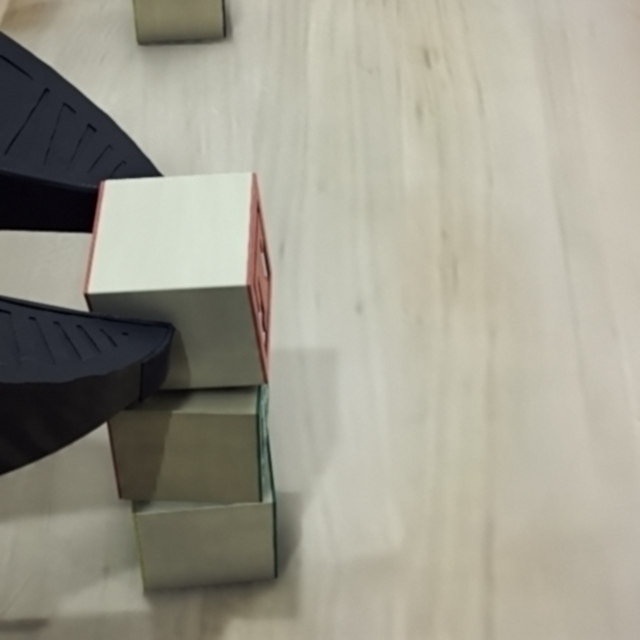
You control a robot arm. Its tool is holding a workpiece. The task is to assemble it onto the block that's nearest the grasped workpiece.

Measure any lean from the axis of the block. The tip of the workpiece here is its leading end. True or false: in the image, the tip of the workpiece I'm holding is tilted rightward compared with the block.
True
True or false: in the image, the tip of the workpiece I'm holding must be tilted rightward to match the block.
False
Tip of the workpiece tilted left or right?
Right
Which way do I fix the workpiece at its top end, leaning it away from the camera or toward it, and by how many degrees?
Away from the camera, 3°
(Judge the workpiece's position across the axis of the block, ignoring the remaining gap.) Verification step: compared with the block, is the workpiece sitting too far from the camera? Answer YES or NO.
YES
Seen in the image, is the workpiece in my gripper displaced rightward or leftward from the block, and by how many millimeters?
Rightward, 1.9 mm
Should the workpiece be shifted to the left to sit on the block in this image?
Yes
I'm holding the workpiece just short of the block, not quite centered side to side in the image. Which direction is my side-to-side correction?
Leftward.
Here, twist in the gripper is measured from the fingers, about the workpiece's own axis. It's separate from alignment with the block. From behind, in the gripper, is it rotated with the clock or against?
with
